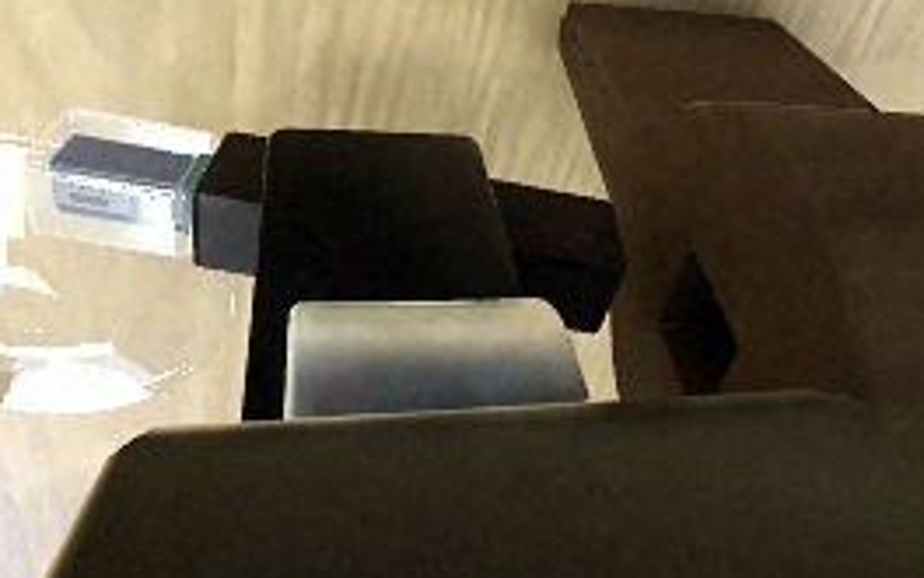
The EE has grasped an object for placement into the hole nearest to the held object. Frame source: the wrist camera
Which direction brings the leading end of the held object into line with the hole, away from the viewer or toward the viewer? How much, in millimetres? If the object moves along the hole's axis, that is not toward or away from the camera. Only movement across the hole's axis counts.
9.0 mm toward
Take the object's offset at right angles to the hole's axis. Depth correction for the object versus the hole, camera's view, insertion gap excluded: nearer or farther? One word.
nearer
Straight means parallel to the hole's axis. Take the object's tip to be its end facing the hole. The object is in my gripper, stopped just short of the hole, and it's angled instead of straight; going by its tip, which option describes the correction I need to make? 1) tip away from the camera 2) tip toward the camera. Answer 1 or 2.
1
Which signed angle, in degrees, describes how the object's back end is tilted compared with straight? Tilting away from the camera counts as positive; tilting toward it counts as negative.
+3.6°
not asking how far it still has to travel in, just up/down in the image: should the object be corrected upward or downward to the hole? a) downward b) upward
a
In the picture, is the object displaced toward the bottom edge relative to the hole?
No
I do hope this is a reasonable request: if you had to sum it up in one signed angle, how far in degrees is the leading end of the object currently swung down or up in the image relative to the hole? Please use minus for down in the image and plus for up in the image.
-8.5°
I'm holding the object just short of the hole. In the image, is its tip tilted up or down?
Down
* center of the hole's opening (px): (694, 333)
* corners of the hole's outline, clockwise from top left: (691, 245), (741, 347), (697, 425), (657, 322)
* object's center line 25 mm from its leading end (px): (386, 228)
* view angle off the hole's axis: 62.9°
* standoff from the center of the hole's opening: 5.2 mm
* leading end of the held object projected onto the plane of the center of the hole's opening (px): (651, 268)
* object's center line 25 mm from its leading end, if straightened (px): (383, 262)
